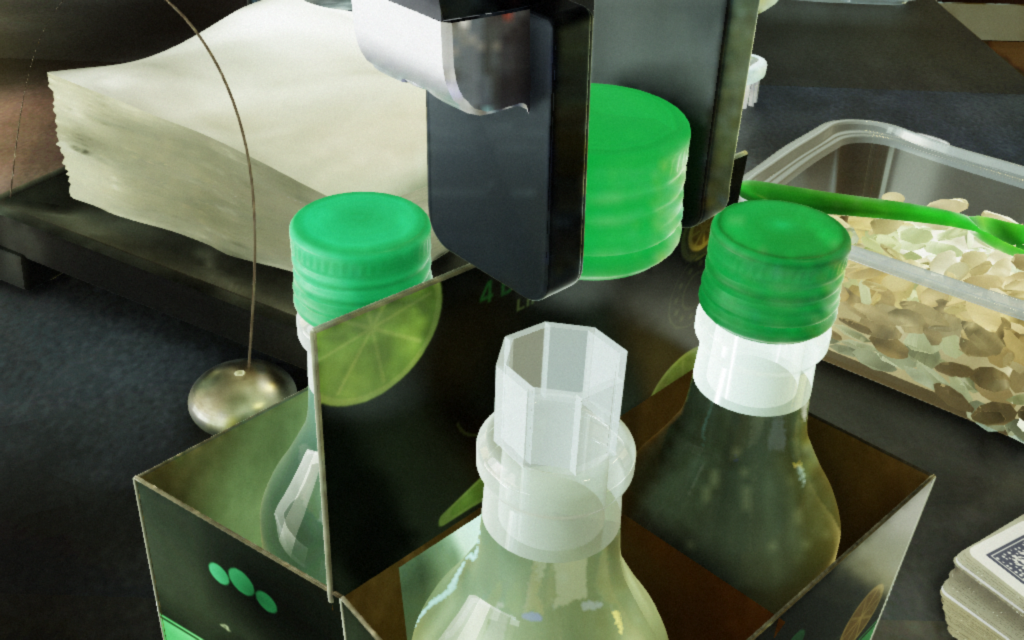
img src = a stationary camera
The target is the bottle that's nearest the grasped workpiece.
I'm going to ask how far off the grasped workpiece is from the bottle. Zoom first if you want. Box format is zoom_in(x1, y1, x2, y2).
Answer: zoom_in(380, 90, 790, 500)
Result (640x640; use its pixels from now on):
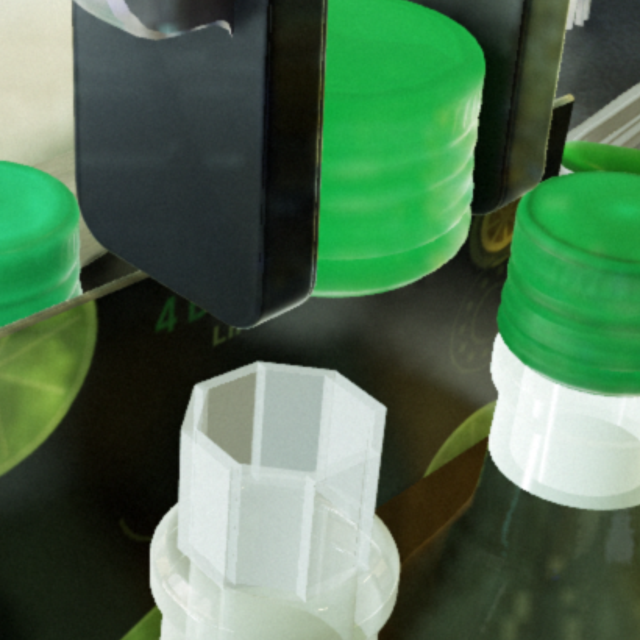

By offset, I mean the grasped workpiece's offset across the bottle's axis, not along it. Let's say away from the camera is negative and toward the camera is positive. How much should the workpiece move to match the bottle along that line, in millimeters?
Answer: -0.8 mm

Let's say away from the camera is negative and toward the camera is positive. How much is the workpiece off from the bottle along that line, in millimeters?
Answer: +0.8 mm
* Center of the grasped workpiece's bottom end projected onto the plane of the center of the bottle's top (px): (305, 424)
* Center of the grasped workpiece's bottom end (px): (321, 230)
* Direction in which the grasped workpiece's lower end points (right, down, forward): [-0.02, 0.83, 0.56]

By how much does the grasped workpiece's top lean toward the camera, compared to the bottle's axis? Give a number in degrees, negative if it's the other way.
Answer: 1.3

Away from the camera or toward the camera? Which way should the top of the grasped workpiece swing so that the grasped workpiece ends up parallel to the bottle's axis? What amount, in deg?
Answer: 1.3 degrees away
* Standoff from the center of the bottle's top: 20.9 mm
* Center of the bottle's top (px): (284, 418)
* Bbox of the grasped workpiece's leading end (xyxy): [179, 164, 464, 306]
